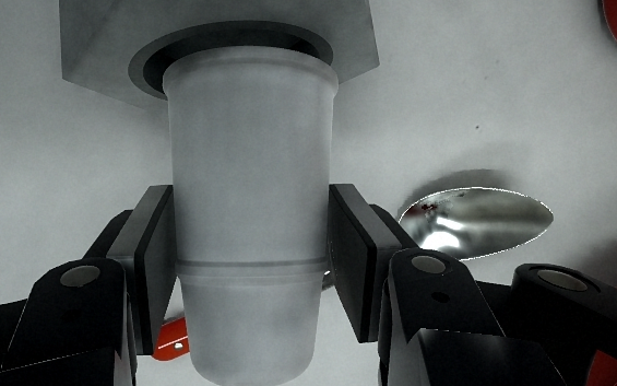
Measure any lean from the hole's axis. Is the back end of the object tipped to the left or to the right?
left
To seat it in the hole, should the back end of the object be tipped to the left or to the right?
right
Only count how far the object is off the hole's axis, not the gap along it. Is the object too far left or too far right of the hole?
right
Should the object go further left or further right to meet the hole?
left
